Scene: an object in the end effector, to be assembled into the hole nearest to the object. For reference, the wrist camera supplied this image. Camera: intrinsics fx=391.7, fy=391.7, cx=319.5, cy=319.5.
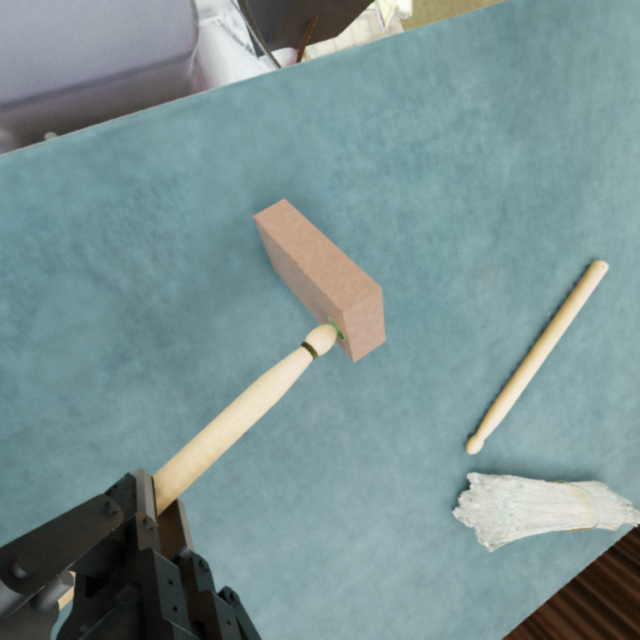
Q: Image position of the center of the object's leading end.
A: (333, 327)

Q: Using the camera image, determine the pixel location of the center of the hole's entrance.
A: (336, 329)

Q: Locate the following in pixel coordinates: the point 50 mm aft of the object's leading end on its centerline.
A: (267, 390)

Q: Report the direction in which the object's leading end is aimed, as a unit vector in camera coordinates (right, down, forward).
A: [0.70, -0.64, 0.31]

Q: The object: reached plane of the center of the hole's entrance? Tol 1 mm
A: Yes

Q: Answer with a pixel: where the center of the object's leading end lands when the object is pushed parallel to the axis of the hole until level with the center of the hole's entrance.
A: (334, 327)

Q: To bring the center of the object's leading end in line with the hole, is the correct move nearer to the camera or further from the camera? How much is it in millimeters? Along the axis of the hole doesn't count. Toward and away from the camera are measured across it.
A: Hard to tell from this view: somewhere between 5.0 mm nearer and 6.0 mm further. A closer look or another angle would help.

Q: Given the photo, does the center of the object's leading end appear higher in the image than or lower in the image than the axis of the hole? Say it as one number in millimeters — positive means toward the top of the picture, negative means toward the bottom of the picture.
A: 1.6

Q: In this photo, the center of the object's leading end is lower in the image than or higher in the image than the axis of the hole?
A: Higher

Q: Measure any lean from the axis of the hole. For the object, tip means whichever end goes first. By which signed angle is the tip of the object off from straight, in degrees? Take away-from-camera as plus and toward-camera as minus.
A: +6°

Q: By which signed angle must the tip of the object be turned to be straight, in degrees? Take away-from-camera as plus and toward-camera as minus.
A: -6°

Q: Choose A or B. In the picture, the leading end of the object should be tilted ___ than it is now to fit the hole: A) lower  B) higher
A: A

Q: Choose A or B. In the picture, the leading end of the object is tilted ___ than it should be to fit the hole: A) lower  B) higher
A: B
